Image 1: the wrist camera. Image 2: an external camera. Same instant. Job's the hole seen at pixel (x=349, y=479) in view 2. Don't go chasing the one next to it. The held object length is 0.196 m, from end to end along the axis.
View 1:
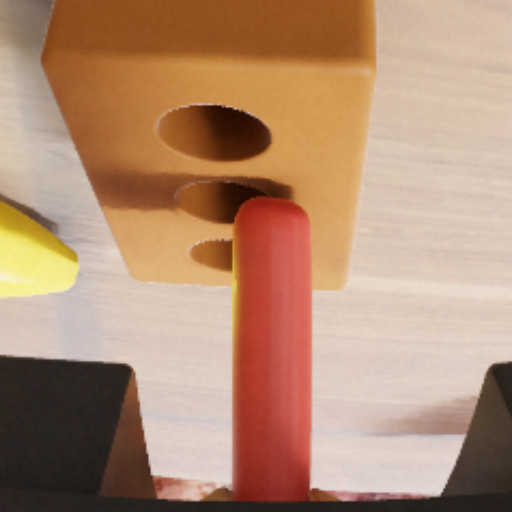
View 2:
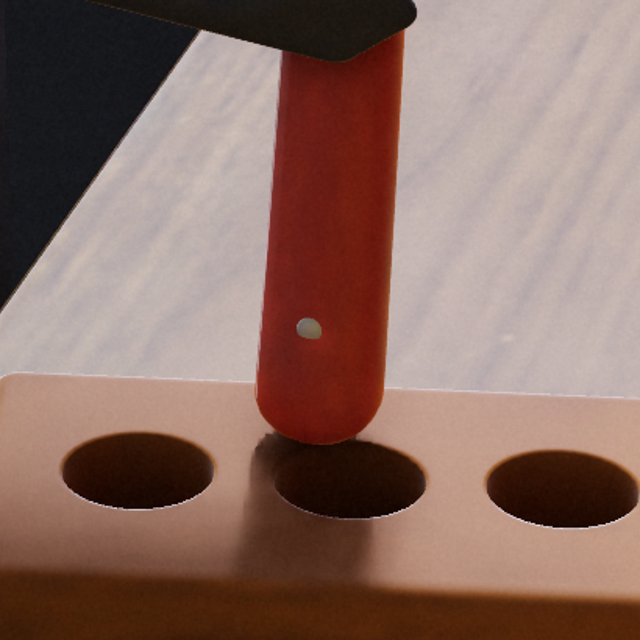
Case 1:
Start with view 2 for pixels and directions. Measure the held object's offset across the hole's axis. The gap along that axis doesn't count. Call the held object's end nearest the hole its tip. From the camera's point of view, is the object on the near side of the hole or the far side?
The far side.

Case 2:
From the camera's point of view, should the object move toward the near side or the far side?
Toward the near side.

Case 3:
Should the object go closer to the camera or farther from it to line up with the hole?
Closer

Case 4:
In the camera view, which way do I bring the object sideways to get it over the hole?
To the right
